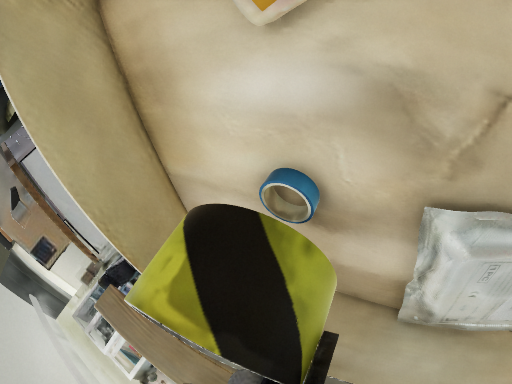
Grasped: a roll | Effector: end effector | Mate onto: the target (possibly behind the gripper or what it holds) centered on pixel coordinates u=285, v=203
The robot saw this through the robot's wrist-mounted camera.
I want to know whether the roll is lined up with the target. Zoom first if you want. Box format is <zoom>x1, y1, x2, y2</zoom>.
<zoom>130, 110, 390, 370</zoom>
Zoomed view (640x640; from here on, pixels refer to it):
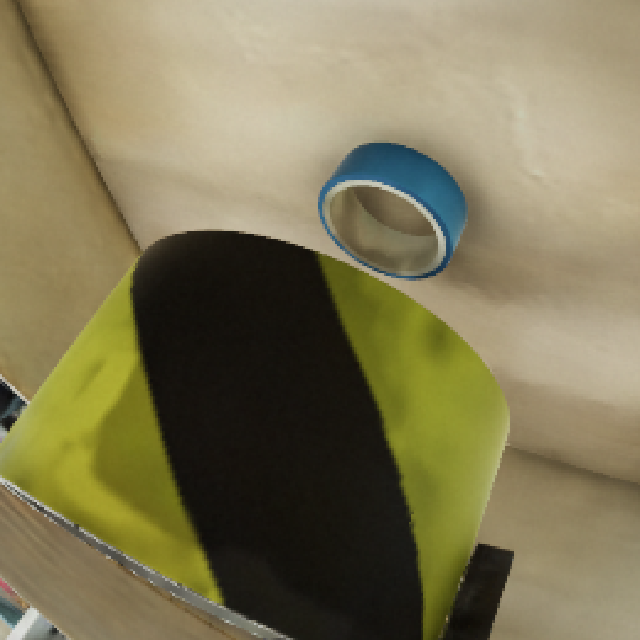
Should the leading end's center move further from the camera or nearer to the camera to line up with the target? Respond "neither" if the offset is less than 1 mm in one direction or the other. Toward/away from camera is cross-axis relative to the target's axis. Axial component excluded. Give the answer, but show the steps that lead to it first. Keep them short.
Leading end at (308, 376), target at (382, 230)
Gap along the axis ≈ 37.2 mm
Pushed straight on, it lands at (380, 251)
Its miss has a component of 19.5 px further from the camera
Scale that way ≈ 2.45 px/mm
Offset = 19.5 / 2.45 = 8.0 mm
So: Nearer
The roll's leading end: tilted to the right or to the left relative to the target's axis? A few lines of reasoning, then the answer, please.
Leading end at (308, 376)
50 mm back along its center line: (195, 587)
If it were straight, that would be at (181, 579)
The difference has a component of 16.1 px to the right
At about 5.43 px/mm, that's 16.1 / 5.43 = 3.0 mm
Its back end leans asin(3.0 / 50) = 3° that way, so its leading end points to the left
So: Left
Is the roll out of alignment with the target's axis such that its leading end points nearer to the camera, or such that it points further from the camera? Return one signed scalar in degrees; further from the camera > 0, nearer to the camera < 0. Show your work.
If it were straight, the roll would be seen about 69° from end-on
It's seen about 65° from end-on
Its back end leans 69 - 65 = 4° nearer to the camera, so its leading end points further from the camera
So: 4
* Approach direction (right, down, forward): [0.47, -0.67, 0.58]
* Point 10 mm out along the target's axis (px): (364, 261)
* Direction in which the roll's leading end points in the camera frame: [0.40, -0.65, 0.64]
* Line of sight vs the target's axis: 53 deg
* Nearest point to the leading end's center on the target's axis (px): (306, 359)
